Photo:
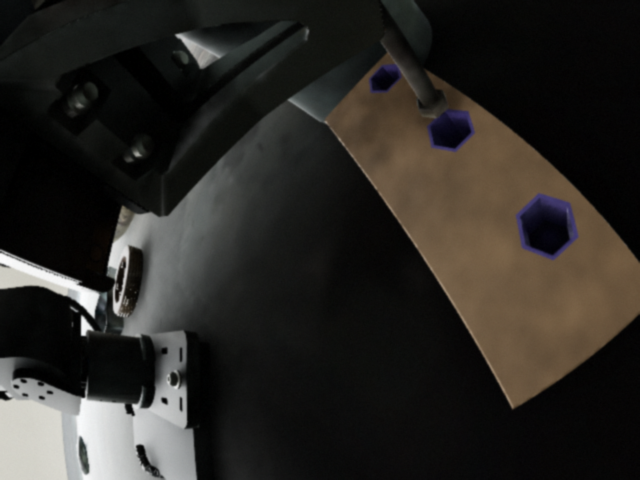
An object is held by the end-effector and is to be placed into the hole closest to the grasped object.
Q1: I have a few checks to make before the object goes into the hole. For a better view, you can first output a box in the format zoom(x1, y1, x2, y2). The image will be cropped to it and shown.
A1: zoom(330, 0, 520, 190)
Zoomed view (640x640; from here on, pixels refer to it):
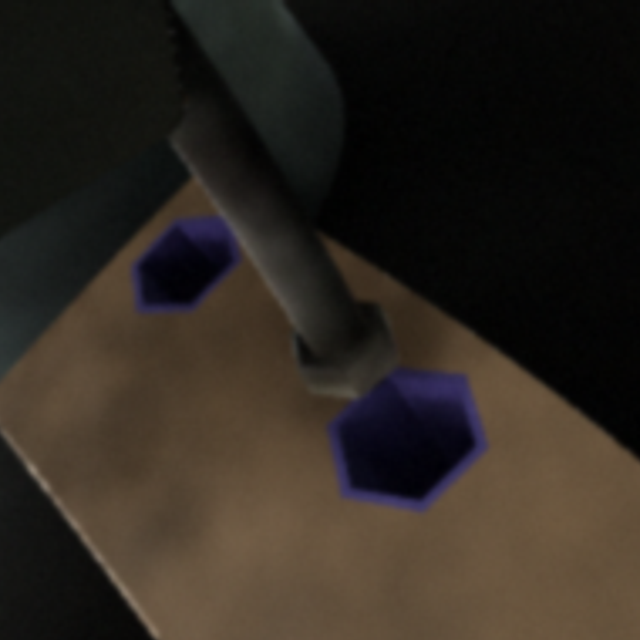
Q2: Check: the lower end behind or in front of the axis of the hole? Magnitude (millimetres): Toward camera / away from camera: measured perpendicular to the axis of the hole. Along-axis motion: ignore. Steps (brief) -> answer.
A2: Lower end at (353, 362), hole at (404, 435)
Gap along the axis ≈ 3.2 mm
Pushed straight in, it lands at (369, 383)
Its miss has a component of 63.0 px away from the viewer
Scale that way ≈ 9.01 px/mm
Offset = 63.0 / 9.01 = 7.0 mm
Answer: behind, 7.0 mm
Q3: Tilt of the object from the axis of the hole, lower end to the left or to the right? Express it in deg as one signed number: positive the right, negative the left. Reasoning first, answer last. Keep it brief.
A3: Lower end at (353, 362)
20 mm back along its center line: (254, 196)
If it were straight, that would be at (230, 212)
The difference has a component of 28.8 px to the right
At about 13.41 px/mm, that's 28.8 / 13.41 = 2.1 mm
Its top leans asin(2.1 / 20) = 6° that way, so its lower end points to the left
Answer: -6
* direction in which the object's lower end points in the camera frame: [0.60, 0.29, 0.74]
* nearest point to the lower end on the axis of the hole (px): (389, 415)
